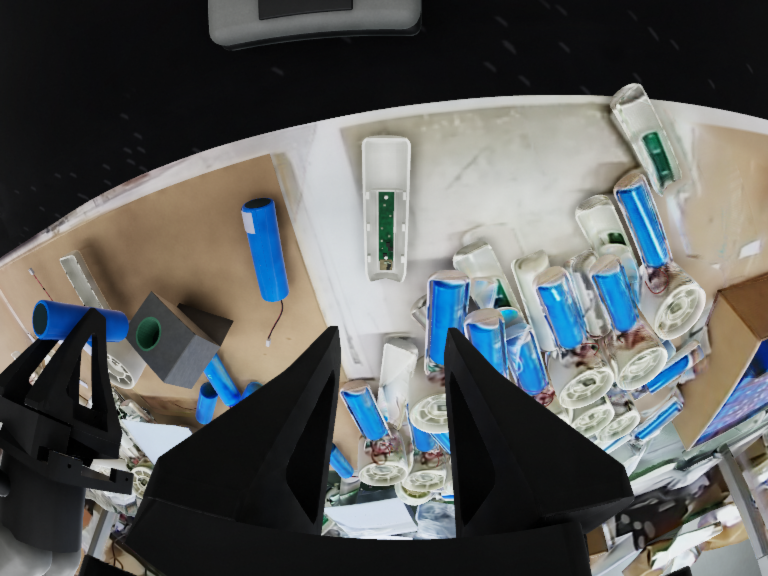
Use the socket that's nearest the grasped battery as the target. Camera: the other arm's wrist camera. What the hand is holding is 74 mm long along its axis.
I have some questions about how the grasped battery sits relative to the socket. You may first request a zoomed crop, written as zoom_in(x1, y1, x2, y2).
zoom_in(20, 220, 190, 390)
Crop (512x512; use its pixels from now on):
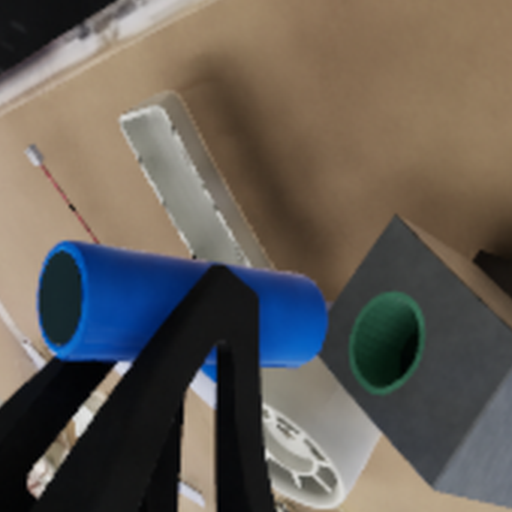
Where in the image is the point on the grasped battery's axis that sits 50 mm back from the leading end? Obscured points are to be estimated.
(147, 308)
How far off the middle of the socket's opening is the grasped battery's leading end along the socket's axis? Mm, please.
26.7 mm
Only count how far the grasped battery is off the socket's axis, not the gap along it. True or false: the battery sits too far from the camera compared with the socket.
True
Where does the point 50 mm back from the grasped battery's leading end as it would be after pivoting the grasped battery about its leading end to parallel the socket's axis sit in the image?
(155, 252)
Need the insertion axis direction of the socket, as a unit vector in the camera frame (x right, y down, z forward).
[0.02, 0.36, 0.93]
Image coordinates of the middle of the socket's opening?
(385, 342)
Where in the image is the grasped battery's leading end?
(299, 321)
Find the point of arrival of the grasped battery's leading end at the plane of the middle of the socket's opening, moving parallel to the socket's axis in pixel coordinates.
(363, 349)
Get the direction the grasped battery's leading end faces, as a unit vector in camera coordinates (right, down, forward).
[0.02, 0.14, 0.99]
